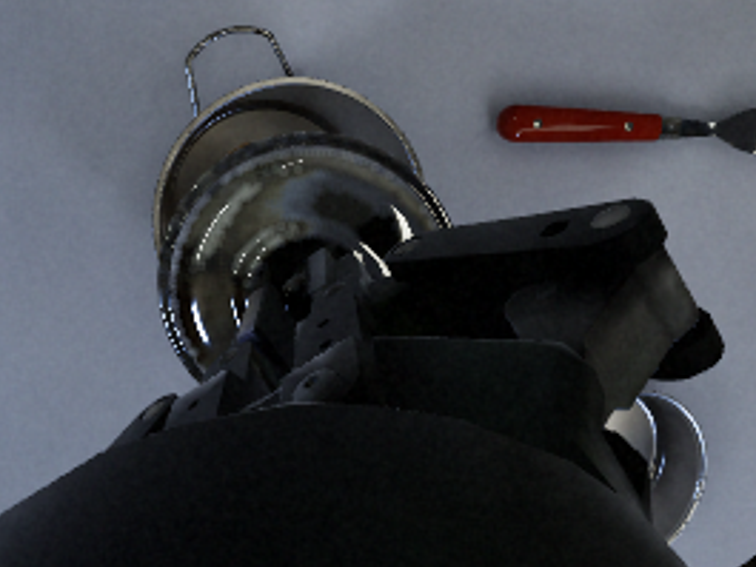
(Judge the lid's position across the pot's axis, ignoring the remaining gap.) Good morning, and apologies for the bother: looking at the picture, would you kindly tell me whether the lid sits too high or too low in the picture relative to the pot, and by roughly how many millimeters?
Too low, by 18.4 mm
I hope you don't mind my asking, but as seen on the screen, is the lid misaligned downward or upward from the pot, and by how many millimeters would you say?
Downward, 18.4 mm
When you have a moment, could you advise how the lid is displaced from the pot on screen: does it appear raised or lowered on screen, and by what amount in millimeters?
Lowered, 18.4 mm
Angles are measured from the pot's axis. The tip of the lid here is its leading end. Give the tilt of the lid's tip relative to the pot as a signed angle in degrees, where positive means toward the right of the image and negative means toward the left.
+15.6°
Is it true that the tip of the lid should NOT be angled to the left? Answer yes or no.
no
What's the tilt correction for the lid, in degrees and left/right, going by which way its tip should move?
15.6° left
